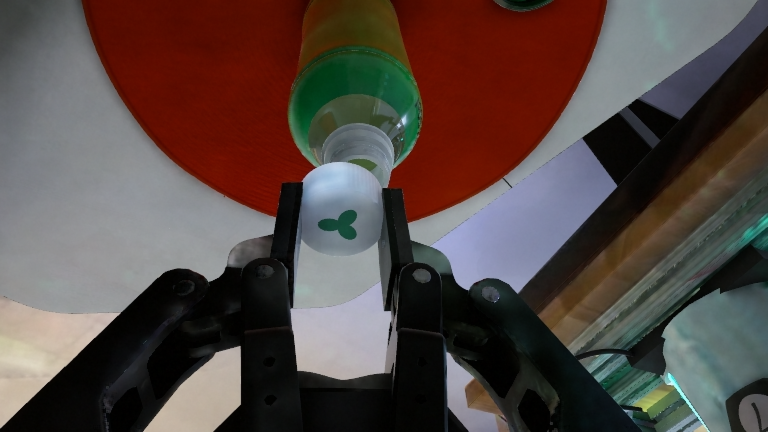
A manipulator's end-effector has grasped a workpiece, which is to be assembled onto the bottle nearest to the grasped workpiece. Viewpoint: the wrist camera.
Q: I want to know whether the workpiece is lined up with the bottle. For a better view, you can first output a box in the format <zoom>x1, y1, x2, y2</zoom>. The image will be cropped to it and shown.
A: <zoom>220, 60, 440, 280</zoom>
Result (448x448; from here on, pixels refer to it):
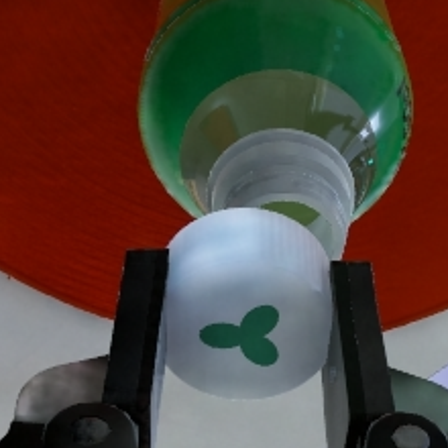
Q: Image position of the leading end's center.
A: [245, 278]
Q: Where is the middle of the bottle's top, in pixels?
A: [283, 244]
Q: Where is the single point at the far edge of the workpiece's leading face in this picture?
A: [248, 345]
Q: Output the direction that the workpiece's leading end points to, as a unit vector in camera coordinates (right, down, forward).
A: [-0.07, -0.61, 0.79]
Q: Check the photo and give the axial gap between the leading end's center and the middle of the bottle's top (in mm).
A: 29 mm
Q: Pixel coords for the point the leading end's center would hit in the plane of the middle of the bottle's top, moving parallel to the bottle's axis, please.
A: [245, 193]
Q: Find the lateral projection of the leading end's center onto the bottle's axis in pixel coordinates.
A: [288, 332]
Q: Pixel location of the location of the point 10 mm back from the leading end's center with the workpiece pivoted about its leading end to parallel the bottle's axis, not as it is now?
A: [245, 313]
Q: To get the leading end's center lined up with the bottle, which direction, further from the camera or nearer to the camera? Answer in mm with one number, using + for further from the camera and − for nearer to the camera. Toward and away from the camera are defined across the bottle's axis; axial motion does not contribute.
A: +13
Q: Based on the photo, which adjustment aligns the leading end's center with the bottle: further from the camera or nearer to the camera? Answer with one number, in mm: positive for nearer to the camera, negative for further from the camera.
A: -13
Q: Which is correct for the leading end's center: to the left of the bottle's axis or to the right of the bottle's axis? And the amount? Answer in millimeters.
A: left, 7 mm
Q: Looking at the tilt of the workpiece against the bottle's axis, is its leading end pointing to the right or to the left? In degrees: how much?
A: 0°
